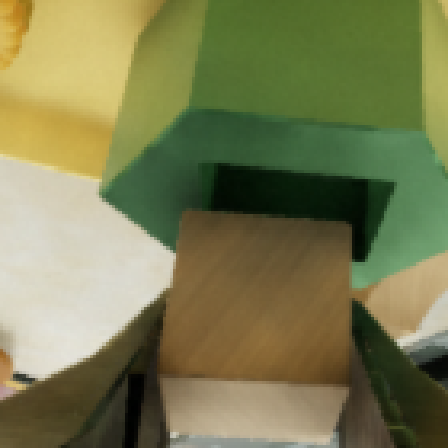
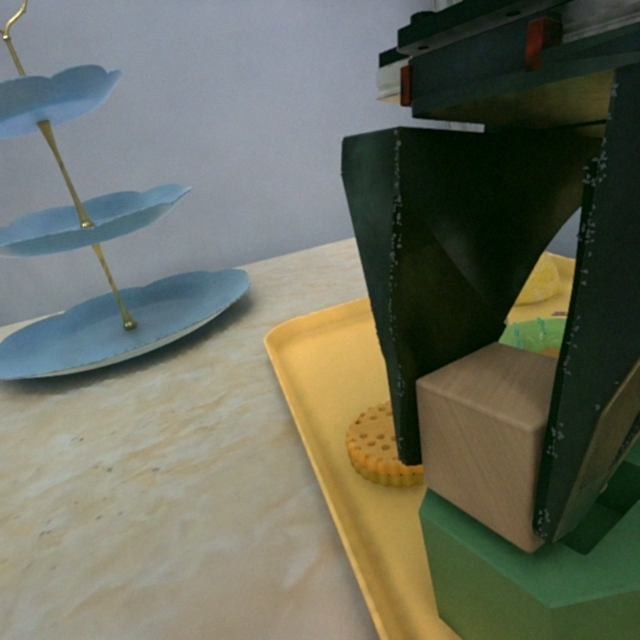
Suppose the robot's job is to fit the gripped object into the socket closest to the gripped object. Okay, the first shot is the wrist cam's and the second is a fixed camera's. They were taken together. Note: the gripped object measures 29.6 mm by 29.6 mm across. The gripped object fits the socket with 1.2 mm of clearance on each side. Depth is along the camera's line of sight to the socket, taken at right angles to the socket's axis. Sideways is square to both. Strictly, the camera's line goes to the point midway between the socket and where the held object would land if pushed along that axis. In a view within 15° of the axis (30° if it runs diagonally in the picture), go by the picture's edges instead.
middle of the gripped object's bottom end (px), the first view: (263, 255)
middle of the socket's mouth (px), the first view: (291, 217)
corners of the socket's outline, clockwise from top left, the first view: (199, 161), (397, 182), (365, 263), (203, 246)
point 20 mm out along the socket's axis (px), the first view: (281, 325)
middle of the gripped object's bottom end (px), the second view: (511, 486)
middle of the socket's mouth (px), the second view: (556, 479)
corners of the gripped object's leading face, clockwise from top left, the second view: (422, 485), (497, 437), (608, 488), (530, 557)
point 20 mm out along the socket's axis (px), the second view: (551, 410)
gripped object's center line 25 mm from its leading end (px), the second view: (510, 394)
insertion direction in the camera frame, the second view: [0.22, 0.91, 0.34]
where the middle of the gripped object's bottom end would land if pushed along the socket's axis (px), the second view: (512, 495)
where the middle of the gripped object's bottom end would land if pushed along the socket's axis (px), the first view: (265, 242)

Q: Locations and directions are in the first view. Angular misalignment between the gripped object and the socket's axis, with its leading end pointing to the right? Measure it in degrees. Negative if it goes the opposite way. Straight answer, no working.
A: -1

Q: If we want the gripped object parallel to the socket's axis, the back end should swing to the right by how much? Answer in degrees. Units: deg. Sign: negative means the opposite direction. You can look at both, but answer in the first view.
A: -1

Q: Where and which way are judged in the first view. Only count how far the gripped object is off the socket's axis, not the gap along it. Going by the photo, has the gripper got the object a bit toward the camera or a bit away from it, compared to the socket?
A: A bit away from the camera, 11 mm.

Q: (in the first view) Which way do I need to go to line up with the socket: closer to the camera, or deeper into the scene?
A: Closer to the camera.

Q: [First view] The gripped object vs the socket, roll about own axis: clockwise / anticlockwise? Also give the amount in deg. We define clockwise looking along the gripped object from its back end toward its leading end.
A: anticlockwise, 1 degree

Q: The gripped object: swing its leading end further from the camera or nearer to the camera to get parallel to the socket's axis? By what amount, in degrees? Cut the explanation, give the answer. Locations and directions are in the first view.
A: nearer, 5 degrees

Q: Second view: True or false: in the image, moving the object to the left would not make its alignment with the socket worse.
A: False

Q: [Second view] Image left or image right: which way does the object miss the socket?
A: Image left
